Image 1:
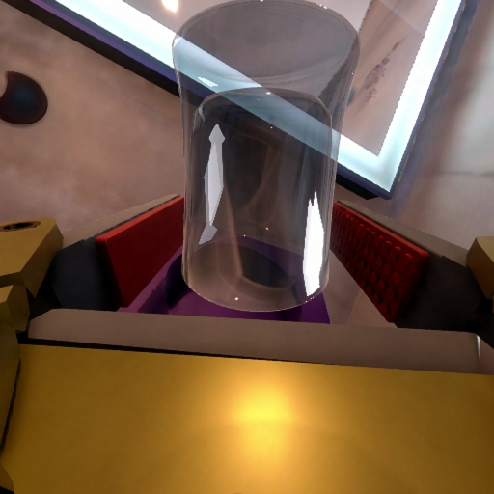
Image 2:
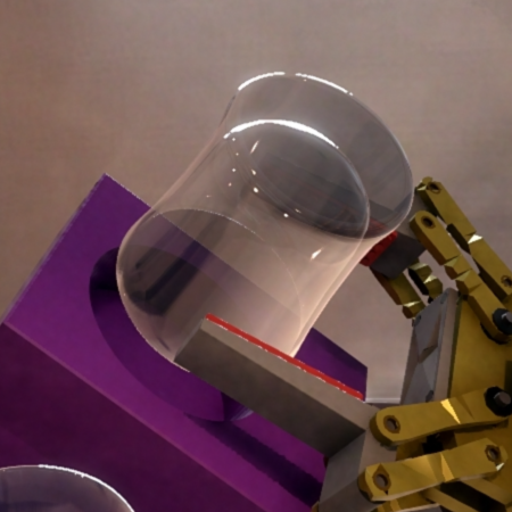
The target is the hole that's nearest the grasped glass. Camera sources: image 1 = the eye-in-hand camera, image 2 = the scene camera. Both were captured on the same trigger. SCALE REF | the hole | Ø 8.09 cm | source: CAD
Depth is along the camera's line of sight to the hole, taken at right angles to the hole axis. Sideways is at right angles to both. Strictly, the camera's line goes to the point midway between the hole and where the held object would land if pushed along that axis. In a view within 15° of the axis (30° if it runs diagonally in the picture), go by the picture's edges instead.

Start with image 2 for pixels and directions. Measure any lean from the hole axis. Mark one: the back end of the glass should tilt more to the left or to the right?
right

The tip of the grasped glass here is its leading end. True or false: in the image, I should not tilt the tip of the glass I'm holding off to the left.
False

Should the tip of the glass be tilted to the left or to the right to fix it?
The tip should be tilted to the left.

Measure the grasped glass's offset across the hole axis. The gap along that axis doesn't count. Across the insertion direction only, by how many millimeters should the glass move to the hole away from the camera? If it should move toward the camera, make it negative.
-3.7 mm

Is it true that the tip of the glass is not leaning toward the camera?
Yes

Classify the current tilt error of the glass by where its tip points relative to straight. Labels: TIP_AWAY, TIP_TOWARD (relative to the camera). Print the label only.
TIP_AWAY
